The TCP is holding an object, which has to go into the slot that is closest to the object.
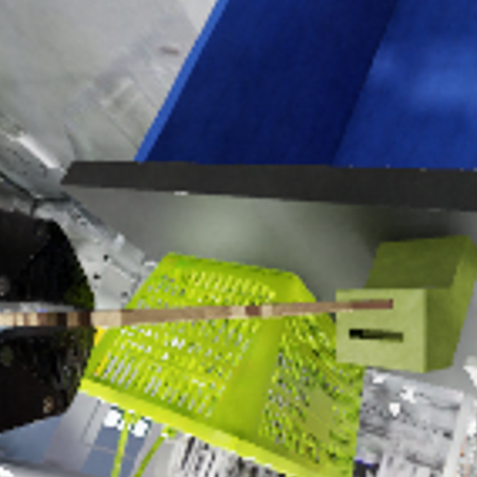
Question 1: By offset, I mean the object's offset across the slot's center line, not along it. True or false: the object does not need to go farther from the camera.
True
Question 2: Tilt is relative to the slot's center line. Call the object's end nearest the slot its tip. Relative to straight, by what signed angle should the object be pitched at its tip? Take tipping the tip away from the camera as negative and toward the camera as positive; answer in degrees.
+2°
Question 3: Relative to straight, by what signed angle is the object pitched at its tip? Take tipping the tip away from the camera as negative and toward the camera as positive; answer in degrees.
-2°
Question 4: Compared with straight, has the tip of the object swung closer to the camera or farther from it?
farther
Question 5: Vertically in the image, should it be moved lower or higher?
Lower
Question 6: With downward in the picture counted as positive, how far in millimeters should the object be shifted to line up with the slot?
+21.5 mm
